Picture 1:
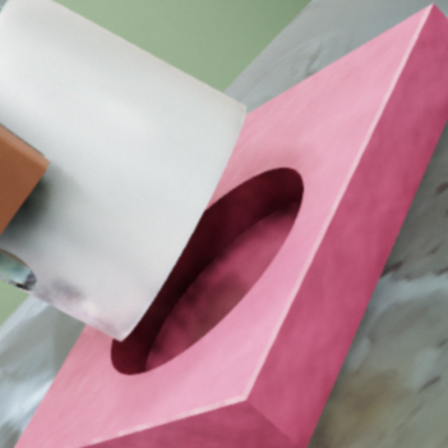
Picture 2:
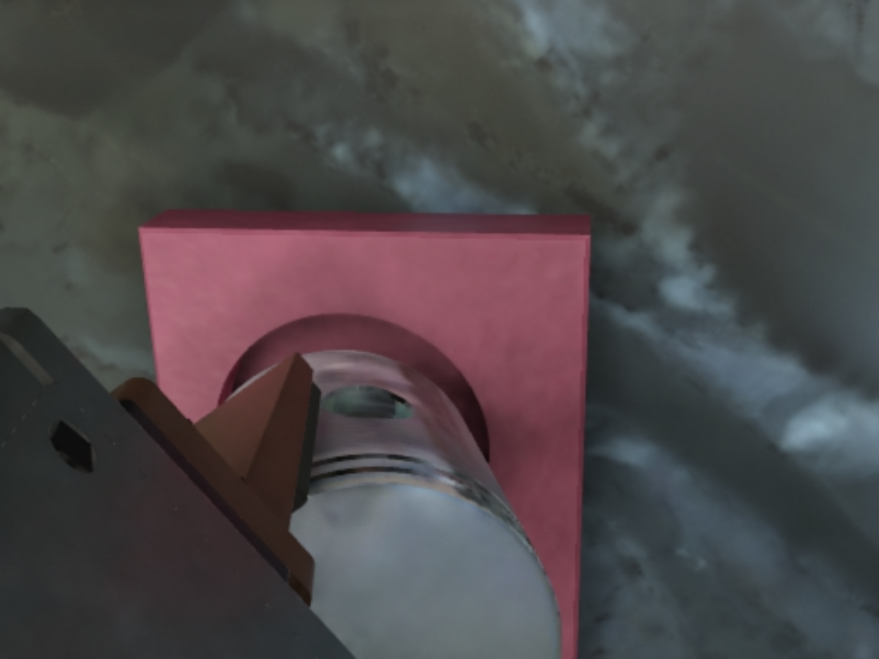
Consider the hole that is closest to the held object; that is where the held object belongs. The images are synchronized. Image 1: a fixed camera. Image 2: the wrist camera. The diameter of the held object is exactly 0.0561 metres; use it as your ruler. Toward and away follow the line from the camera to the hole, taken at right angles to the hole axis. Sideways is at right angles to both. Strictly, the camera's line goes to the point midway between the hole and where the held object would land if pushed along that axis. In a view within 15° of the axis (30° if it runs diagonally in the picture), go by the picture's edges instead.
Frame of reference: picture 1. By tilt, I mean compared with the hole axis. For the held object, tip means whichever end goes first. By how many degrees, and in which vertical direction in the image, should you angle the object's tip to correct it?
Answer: 14° down
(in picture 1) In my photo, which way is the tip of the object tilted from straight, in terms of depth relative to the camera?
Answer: Toward the camera
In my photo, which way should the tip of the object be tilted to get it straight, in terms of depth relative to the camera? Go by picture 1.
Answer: Away from the camera
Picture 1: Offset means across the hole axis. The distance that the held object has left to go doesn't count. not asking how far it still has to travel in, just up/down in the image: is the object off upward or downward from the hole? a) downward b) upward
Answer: b
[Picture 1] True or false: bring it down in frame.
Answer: True
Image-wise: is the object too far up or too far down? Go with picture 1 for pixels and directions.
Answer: Too far up
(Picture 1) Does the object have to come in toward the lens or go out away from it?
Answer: in
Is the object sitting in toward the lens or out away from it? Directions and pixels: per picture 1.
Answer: out
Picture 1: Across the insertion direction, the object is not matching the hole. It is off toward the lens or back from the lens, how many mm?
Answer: Back from the lens, 2.1 mm.
